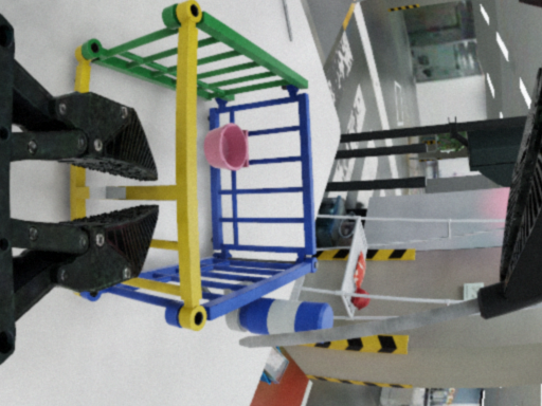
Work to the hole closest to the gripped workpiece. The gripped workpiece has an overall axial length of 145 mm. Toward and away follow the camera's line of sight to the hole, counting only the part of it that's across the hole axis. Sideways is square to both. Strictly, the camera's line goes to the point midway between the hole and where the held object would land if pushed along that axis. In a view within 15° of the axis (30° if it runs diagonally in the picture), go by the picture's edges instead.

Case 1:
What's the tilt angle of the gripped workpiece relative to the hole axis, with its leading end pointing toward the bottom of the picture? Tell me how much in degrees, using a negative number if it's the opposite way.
+12

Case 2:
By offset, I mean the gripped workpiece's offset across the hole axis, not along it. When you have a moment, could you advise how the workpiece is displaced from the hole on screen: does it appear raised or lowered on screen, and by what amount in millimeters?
Lowered, 7.9 mm

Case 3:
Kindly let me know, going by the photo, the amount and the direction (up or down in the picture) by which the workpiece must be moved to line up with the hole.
Up, 7.9 mm

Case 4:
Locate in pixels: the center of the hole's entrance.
(198, 318)

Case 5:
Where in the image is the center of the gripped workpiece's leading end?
(241, 342)

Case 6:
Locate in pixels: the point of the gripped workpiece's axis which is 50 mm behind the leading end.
(337, 333)

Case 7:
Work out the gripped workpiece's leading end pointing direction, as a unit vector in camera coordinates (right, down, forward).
[-0.85, 0.33, 0.40]

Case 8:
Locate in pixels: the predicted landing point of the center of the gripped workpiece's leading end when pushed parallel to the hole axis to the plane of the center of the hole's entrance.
(200, 333)

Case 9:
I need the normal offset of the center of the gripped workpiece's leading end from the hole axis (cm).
0.90 cm
